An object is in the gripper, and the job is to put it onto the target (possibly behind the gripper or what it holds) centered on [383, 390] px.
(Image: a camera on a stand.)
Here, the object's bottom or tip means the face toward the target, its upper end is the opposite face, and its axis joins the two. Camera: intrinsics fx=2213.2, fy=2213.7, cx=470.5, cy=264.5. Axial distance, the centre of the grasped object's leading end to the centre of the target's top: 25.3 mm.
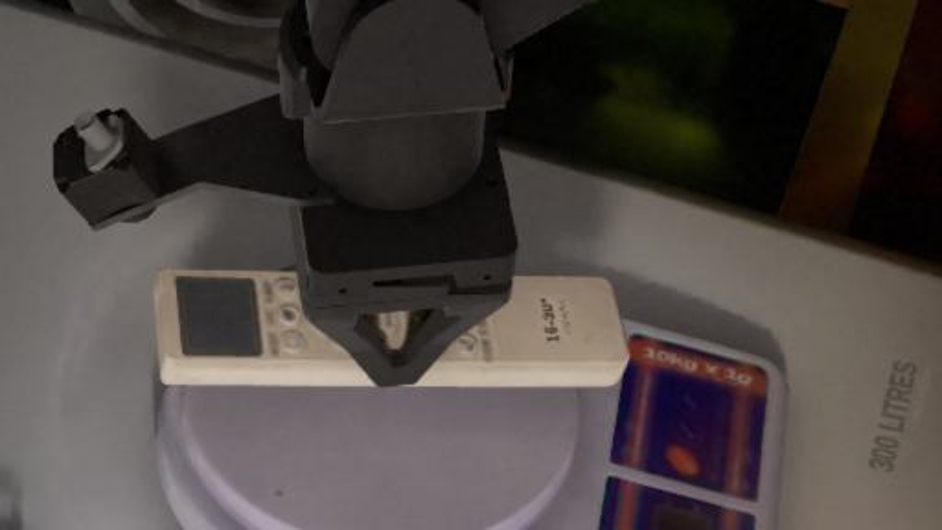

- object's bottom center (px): [388, 346]
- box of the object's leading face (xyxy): [155, 301, 615, 389]
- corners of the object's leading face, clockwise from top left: [155, 301], [595, 308], [615, 389], [162, 387]
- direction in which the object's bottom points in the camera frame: [-0.22, 0.63, 0.75]
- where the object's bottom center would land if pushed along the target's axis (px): [383, 393]
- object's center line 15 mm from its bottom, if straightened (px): [391, 317]
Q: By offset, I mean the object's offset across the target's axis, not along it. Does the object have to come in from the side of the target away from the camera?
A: No
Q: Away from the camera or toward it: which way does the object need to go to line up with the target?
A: away
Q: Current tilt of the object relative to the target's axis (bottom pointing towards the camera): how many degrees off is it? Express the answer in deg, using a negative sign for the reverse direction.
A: -5
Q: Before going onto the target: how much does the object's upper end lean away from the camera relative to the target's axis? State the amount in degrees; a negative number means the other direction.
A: -5
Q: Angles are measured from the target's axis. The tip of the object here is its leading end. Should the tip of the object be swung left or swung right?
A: It should be swung right.
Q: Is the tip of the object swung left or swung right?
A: It's swung left.
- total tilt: 9°
